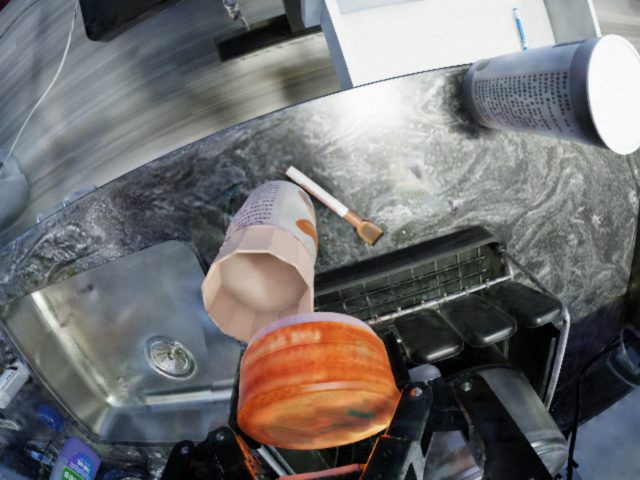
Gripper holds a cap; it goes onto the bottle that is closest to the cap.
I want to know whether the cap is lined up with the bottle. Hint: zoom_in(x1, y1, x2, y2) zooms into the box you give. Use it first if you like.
zoom_in(130, 110, 500, 480)
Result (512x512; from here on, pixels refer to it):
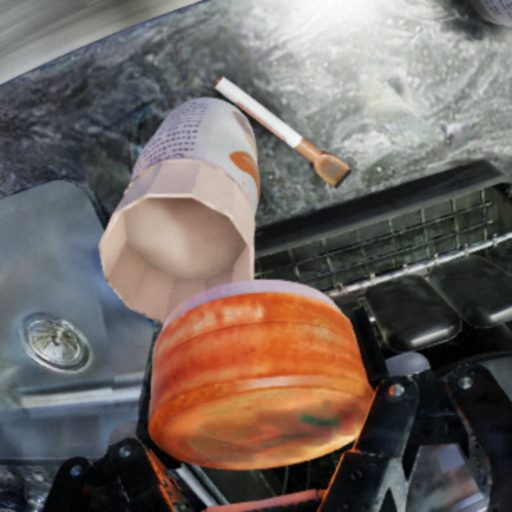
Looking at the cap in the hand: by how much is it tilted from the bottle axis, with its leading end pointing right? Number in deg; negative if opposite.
-7.1
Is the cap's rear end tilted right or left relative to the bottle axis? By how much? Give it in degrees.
right, 7.1°
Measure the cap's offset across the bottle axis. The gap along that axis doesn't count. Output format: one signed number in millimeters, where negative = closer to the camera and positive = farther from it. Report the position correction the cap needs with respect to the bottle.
-9
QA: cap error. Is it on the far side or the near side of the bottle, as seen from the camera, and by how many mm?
Far side, 9 mm
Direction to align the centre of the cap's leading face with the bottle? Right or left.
left
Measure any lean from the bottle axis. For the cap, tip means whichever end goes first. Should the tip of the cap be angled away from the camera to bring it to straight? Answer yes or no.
yes
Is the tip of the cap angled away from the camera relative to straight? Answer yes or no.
no
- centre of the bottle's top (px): (175, 265)
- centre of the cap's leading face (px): (253, 339)
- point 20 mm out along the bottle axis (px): (167, 294)
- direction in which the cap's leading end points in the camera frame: [-0.12, -0.58, 0.81]
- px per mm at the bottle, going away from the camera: 2.1
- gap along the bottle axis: 30 mm
